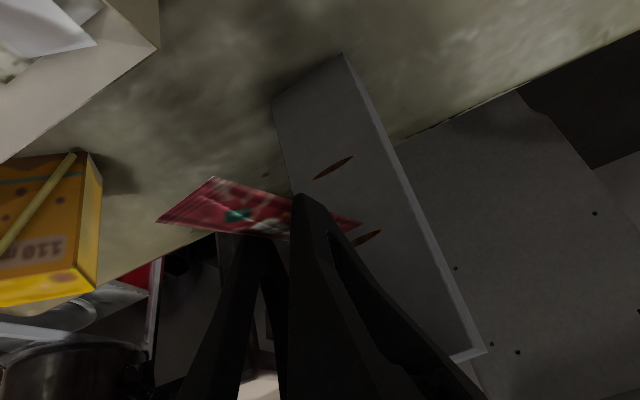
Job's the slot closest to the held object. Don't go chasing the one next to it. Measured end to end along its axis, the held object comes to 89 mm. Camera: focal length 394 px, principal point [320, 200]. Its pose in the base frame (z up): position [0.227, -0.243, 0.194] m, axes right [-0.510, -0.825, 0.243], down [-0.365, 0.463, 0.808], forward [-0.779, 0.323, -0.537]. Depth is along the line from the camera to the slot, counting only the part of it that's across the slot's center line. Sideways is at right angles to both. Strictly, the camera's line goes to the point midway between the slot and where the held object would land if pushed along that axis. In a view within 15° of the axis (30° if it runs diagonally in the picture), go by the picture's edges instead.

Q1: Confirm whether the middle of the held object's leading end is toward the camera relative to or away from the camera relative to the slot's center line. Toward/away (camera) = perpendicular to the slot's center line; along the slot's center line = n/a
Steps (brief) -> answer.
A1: Leading end at [342, 234], slot at [357, 241]
Gap along the axis ≈ 10.1 mm
Pushed straight in, it lands at [352, 241]
Its miss has a component of 4.7 px away from the camera
Scale that way ≈ 1.87 px/mm
Offset = 4.7 / 1.87 = 2.5 mm
=> Away
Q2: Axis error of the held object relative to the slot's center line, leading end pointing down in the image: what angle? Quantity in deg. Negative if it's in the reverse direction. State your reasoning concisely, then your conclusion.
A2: Leading end at [342, 234]
50 mm back along its center line: [272, 219]
If it were straight, that would be at [274, 191]
The difference has a component of 24.2 px down in the image
At about 2.94 px/mm, that's 24.2 / 2.94 = 8.2 mm
Its rear end leans asin(8.2 / 50) = 9° that way, so its leading end points up in the image
=> -9
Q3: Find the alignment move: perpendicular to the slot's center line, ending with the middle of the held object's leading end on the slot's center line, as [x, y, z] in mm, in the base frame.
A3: [0.0, -2.2, 1.5]
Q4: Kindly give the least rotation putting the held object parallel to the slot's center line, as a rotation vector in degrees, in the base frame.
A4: [0, 11, -4]
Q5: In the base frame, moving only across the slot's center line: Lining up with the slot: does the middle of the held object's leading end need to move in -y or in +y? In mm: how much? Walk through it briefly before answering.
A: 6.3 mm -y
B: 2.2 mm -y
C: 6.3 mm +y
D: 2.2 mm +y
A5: Move down in the image ≈ -0.9 mm, along [0.00, 0.82, 0.57]
Move away from the camera ≈ -2.5 mm, along [0.00, 0.57, -0.82]
y: -0.9 × 0.82 + -2.5 × 0.57 = -2.2 mm
=> B
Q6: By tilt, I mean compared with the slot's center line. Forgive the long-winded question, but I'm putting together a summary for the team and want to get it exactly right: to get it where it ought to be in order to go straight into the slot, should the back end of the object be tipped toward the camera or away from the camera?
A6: Away
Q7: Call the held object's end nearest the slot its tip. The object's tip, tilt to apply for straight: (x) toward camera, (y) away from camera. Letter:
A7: x
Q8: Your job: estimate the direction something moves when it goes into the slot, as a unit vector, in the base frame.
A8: [-1.00, 0.00, 0.00]
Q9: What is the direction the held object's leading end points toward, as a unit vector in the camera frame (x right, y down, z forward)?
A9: [0.51, 0.18, 0.84]
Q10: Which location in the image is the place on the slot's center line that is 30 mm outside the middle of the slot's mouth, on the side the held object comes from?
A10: [324, 220]
